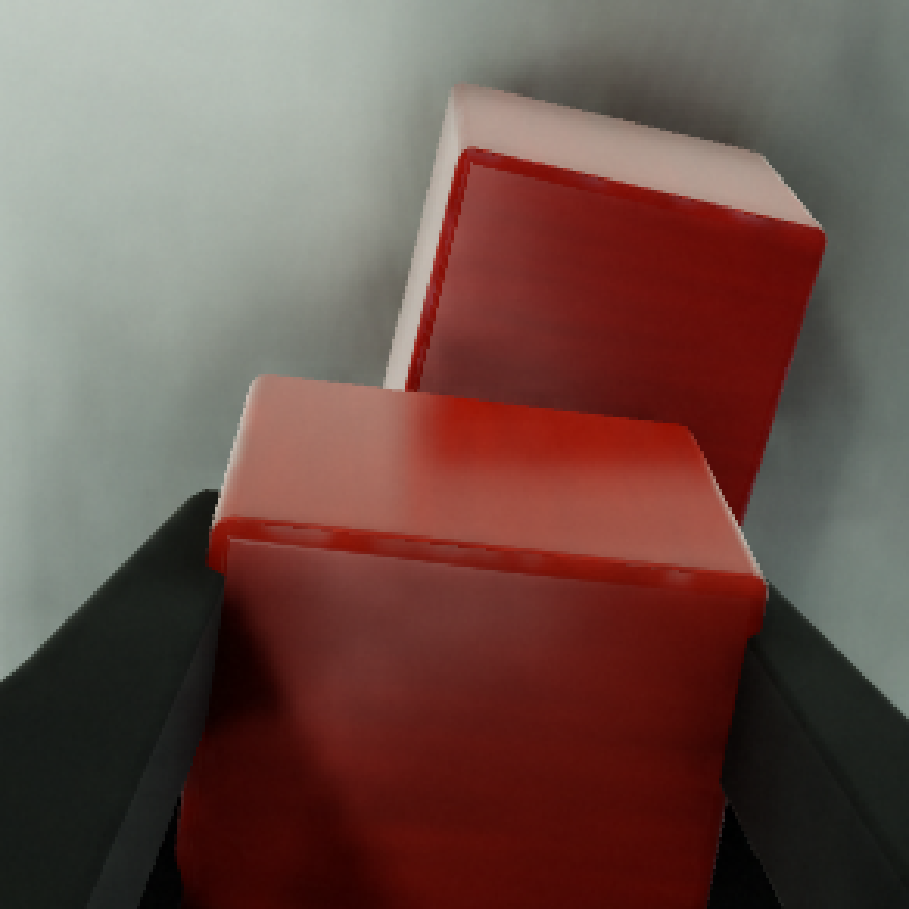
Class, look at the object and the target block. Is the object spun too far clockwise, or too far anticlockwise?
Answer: anticlockwise
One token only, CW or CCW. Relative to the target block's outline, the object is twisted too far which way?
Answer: CCW
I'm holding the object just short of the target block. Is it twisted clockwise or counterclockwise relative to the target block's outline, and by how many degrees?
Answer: Counterclockwise, 5.0 degrees.
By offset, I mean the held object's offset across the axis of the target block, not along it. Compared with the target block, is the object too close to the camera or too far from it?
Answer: Too far
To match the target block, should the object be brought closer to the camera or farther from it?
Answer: Closer
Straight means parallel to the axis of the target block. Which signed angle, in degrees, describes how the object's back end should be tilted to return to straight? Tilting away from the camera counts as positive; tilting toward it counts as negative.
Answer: +2.9°
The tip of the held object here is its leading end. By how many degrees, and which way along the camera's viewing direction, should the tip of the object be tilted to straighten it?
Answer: 2.9° toward the camera
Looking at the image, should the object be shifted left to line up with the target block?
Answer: No
